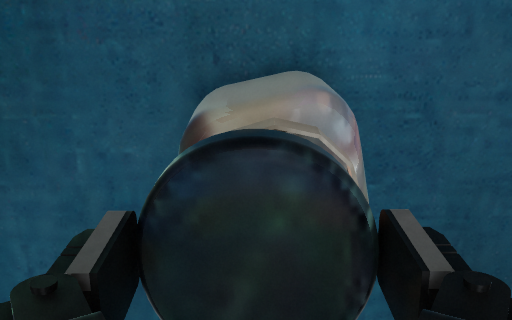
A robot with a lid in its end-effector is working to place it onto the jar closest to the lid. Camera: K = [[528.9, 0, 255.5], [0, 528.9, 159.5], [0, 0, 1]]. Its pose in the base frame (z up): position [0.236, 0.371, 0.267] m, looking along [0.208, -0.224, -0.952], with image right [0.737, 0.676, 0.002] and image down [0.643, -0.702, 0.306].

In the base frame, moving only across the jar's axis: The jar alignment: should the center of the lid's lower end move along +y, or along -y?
+y

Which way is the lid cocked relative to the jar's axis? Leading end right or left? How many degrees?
0 degrees

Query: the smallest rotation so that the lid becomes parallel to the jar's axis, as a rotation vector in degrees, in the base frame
[1, 1, 0]

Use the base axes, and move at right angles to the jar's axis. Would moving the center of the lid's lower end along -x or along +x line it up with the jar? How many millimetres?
+x, 9.0 mm

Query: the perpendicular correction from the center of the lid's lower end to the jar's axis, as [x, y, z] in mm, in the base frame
[9.0, 1.8, 0.0]

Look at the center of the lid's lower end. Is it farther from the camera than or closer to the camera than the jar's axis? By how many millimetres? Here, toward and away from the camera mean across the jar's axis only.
closer, 5.2 mm

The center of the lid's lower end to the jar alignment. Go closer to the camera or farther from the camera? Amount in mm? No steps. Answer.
farther, 5.2 mm

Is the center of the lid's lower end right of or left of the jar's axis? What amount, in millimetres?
left, 7.5 mm

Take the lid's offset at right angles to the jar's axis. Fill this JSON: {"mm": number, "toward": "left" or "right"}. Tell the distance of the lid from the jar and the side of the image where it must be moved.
{"mm": 7.5, "toward": "right"}

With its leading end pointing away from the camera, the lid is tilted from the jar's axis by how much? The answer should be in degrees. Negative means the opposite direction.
+2

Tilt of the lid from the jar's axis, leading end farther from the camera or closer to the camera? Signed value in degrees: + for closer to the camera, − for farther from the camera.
-2
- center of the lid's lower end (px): (255, 242)
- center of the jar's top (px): (277, 208)
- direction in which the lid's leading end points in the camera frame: [0.00, -0.28, 0.96]
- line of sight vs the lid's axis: 25 degrees
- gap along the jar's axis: 35.5 mm
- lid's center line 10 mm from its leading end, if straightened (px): (255, 258)
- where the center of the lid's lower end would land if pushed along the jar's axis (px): (255, 196)
